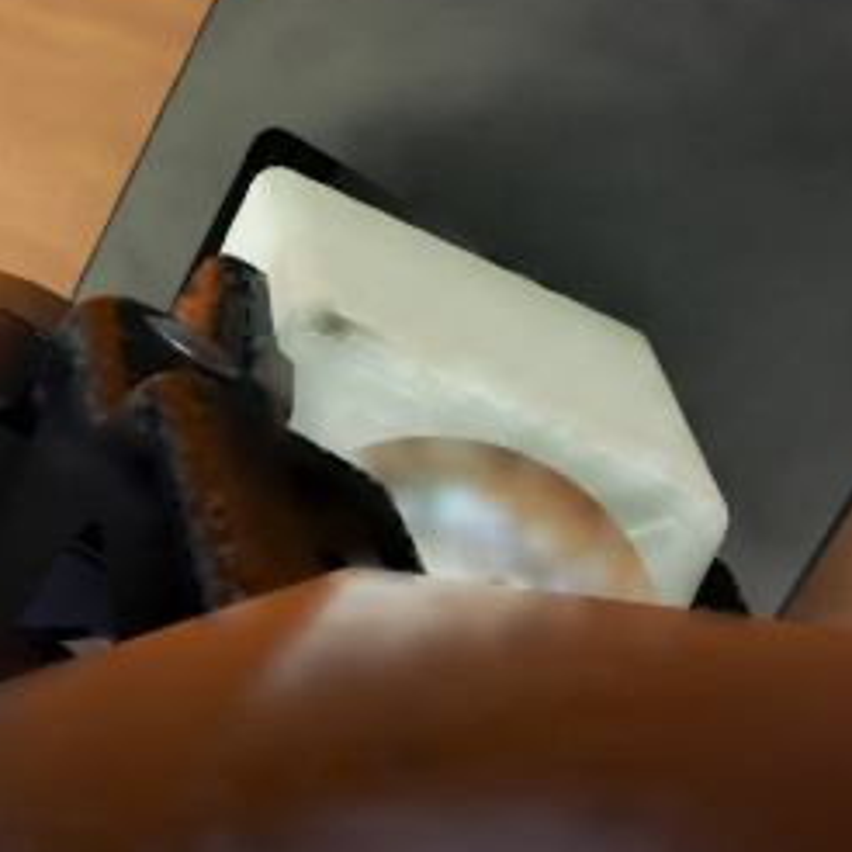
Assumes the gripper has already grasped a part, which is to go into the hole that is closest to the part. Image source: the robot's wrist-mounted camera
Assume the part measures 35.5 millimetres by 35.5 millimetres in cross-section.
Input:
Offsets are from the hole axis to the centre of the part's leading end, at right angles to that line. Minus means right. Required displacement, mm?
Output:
4 mm
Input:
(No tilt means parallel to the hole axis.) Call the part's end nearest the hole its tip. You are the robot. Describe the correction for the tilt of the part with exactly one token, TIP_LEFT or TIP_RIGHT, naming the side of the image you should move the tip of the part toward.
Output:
TIP_RIGHT
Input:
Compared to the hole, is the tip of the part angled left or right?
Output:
Left.
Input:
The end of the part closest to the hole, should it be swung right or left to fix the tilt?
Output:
It should be swung right.
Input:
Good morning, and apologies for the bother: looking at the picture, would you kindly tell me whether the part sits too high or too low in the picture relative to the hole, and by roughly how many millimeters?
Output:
Too high, by 1 mm
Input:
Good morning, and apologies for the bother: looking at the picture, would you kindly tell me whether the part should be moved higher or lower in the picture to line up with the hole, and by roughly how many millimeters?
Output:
Lower, by 1 mm
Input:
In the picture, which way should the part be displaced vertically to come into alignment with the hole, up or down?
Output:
Down
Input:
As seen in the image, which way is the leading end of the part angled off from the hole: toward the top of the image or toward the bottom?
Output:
bottom
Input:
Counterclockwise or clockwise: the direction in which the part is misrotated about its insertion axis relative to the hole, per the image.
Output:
counterclockwise
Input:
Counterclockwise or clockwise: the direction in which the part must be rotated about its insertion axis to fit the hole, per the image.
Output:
clockwise
